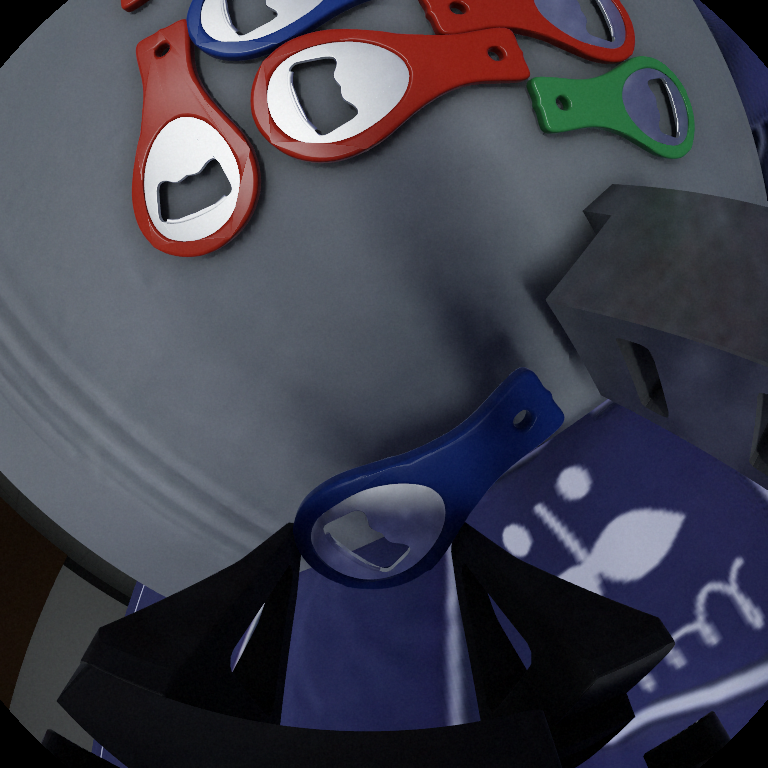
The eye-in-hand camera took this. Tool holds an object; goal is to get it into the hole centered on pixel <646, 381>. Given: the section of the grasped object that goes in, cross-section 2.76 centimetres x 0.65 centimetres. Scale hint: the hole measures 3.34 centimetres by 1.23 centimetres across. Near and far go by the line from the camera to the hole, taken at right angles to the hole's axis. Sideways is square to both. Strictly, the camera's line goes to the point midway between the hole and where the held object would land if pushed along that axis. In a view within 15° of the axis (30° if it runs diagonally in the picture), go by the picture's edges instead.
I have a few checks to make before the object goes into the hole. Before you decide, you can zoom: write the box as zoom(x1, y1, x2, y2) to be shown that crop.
zoom(308, 180, 768, 640)
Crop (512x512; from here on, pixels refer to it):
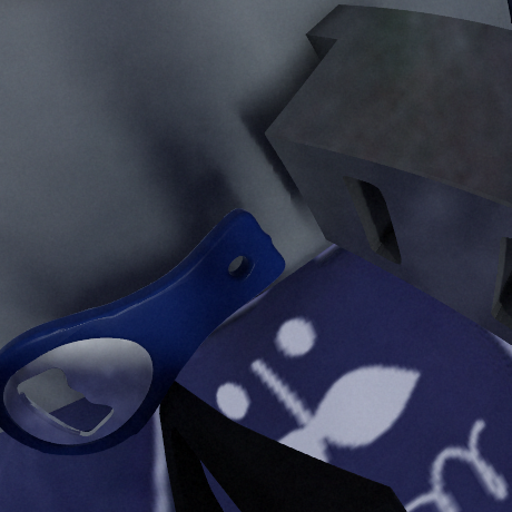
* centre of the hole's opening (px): [376, 223]
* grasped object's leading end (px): [267, 234]
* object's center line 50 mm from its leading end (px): [124, 358]
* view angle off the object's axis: 80°
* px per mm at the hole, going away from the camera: 1.6
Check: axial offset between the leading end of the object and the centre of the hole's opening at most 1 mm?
no
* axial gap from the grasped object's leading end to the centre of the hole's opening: 21.4 mm
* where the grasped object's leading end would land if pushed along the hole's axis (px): [313, 174]
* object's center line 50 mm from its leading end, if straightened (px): [135, 375]
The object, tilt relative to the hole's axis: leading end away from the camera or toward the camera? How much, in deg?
toward, 3°
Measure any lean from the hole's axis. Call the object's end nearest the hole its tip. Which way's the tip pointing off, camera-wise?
Toward the camera.
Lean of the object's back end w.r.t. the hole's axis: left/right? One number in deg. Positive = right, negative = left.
-7
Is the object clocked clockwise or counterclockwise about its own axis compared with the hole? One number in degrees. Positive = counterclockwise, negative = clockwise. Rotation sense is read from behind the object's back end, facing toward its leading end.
+11
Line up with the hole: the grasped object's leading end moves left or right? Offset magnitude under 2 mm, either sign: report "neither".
right
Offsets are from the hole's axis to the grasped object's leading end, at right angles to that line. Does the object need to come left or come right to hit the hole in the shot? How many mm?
Right, 21.6 mm
